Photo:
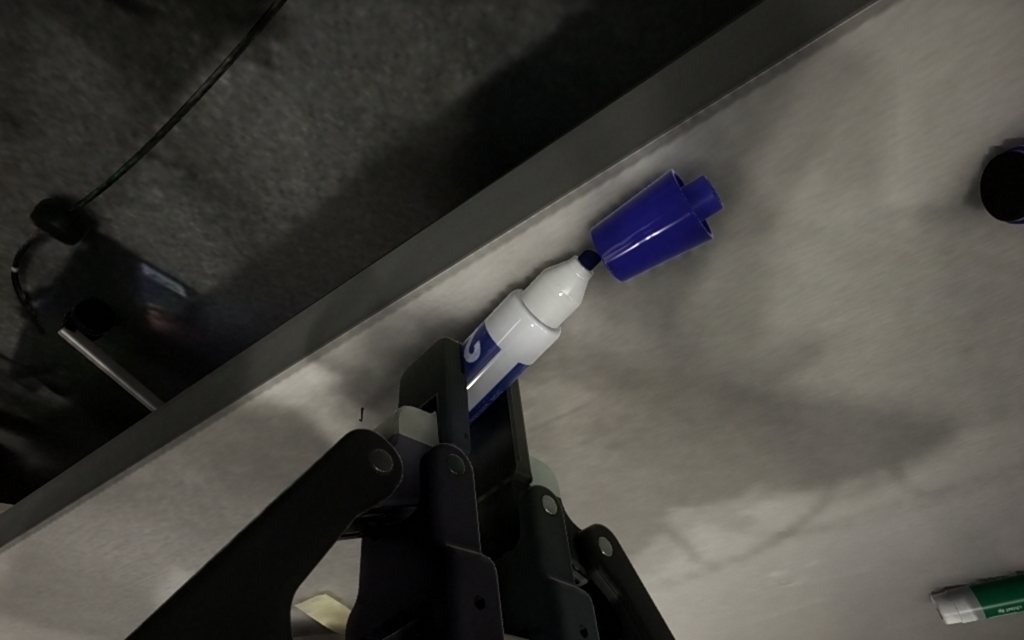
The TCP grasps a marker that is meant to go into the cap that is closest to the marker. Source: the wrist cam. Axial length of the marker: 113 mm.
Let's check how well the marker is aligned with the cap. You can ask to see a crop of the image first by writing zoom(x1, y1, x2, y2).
zoom(500, 190, 650, 340)
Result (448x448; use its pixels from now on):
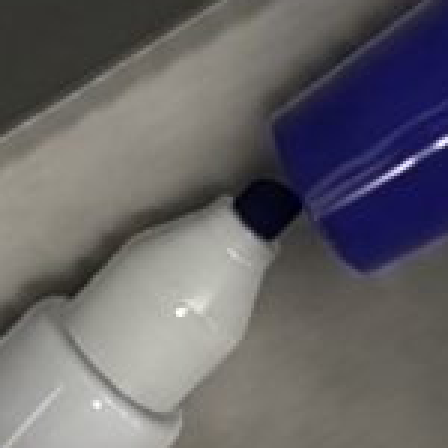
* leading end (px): (292, 187)
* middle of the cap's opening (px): (322, 194)
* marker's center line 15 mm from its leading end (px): (170, 311)
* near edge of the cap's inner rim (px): (305, 205)
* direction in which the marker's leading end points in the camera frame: [0.66, -0.68, -0.33]
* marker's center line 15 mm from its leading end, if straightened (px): (148, 275)
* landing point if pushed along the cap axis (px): (317, 172)
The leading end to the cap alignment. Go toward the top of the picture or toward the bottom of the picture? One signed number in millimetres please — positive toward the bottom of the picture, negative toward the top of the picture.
1.8
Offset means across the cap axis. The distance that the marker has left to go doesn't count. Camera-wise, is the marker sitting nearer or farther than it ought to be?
farther
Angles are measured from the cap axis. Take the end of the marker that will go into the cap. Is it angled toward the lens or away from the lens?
Away from the lens
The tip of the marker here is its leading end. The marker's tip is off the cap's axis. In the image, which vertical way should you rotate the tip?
Down
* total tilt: 15.0 degrees
